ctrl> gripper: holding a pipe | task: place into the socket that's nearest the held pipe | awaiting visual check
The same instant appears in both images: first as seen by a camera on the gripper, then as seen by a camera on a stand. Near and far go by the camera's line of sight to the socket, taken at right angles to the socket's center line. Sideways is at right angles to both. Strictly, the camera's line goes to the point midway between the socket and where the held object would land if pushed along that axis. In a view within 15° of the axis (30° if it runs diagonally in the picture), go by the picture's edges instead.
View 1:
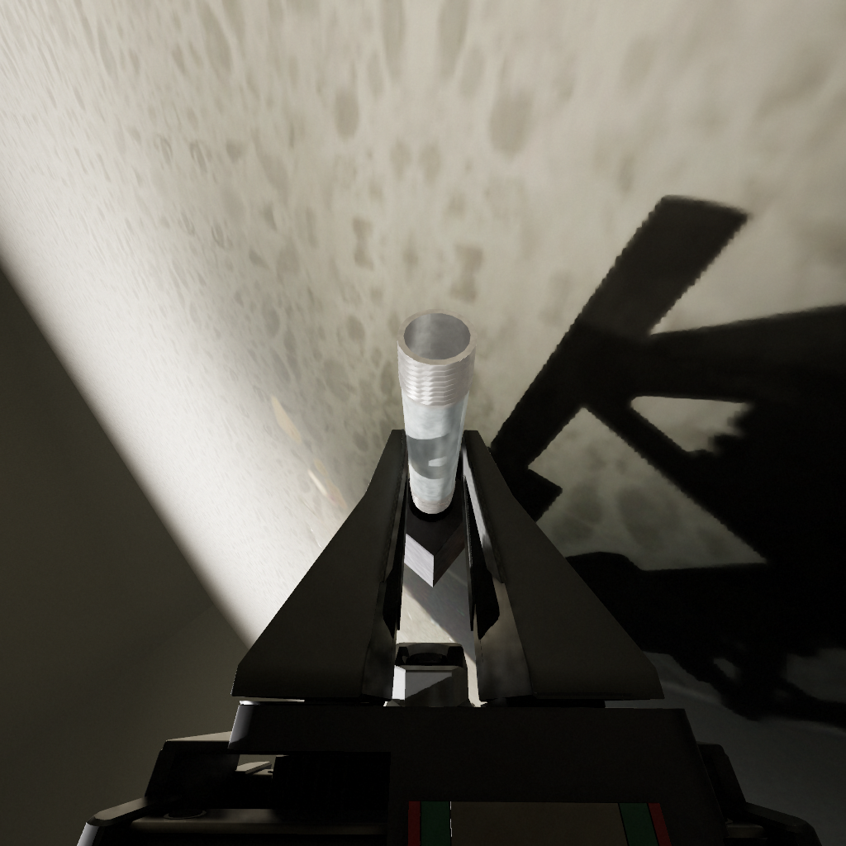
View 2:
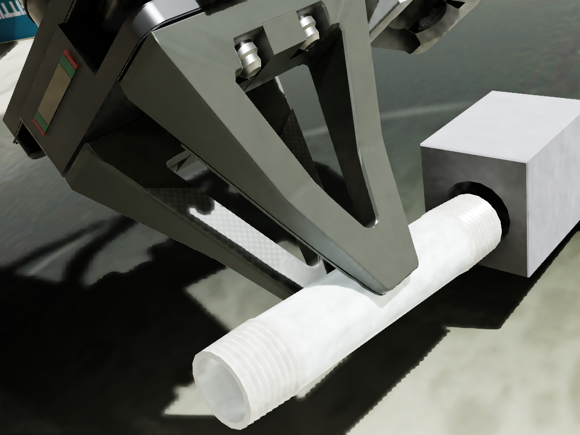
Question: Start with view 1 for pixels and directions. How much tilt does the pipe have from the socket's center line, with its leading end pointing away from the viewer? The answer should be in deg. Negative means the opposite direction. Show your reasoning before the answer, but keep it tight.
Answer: If it were straight, the pipe would be seen about 28° from end-on
It's seen about 22° from end-on
Its rear end leans 28 - 22 = 6° toward the viewer, so its leading end points away from the viewer
Answer: +6
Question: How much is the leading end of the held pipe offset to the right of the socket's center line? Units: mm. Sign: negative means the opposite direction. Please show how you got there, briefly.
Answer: Leading end at (432, 494), socket at (431, 500)
Gap along the axis ≈ 2.8 mm
Pushed straight in, it lands at (432, 497)
Its miss has a component of 1.1 px to the right
Scale that way ≈ 2.1 px/mm
Offset = 1.1 / 2.1 = 0.5 mm
Answer: +0.5
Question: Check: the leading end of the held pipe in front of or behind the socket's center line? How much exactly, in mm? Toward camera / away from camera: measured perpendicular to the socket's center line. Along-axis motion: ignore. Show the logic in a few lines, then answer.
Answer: View 1: leading end at (432, 494), socket at (431, 500)
View 2: leading end at (473, 224), socket at (475, 214)
Let g be the gap along the axis, d the offset away from view 1's camera, and s the offset to the right in view 1
s ≈ 0.5 mm
In view 1 it looks 2.7 mm out along the axis: 0.46 g + 0.89 d = 2.7
In view 2 it looks 2.4 mm out along the axis: 0.64 g + 0.14 d + 0.75 s = 2.4
Solving: g = 2.8 mm, d = 1.6 mm
Answer: Behind, 1.6 mm
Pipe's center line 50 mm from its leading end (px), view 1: (433, 440)
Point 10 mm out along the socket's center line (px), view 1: (431, 489)
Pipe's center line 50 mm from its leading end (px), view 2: (365, 295)
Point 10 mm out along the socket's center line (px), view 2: (459, 230)
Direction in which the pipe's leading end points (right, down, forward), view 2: [0.70, -0.36, 0.62]
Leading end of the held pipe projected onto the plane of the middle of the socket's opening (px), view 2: (477, 219)
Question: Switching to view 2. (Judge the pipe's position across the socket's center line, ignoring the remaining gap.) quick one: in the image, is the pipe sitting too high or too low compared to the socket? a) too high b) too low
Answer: b
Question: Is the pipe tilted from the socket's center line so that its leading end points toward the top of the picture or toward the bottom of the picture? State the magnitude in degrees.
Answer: Down, 6°
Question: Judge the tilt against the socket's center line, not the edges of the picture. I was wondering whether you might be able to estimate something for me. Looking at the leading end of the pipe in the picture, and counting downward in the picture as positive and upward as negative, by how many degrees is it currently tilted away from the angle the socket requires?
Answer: +6°
